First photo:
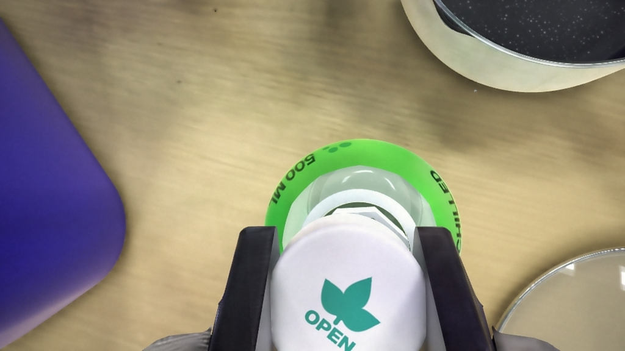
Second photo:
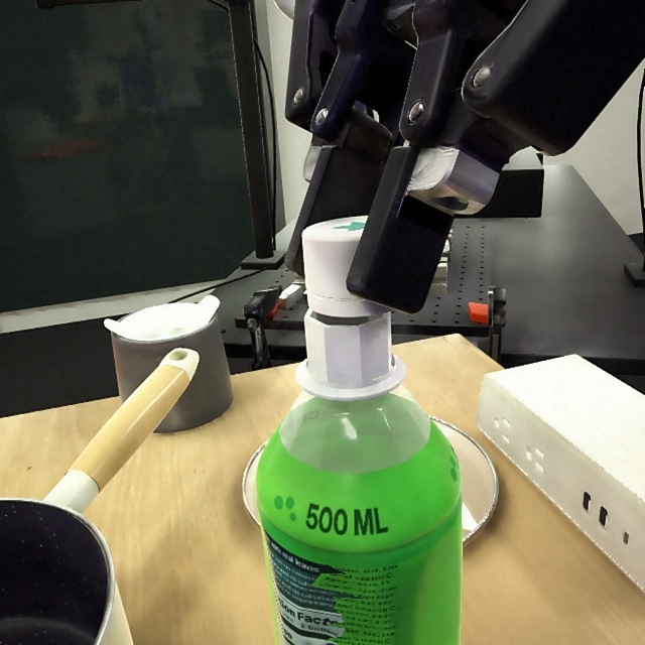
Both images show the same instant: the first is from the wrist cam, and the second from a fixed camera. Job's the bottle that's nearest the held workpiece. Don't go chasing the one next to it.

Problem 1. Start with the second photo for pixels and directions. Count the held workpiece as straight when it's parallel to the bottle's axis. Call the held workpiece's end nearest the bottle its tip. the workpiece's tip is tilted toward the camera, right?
yes
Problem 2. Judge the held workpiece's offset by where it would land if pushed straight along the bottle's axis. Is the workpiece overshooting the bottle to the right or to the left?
right
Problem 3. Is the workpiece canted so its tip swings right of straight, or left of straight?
Right
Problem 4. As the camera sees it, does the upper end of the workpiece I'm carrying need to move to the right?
Yes
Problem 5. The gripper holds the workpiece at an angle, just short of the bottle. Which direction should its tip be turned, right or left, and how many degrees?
Left, 2.0 degrees
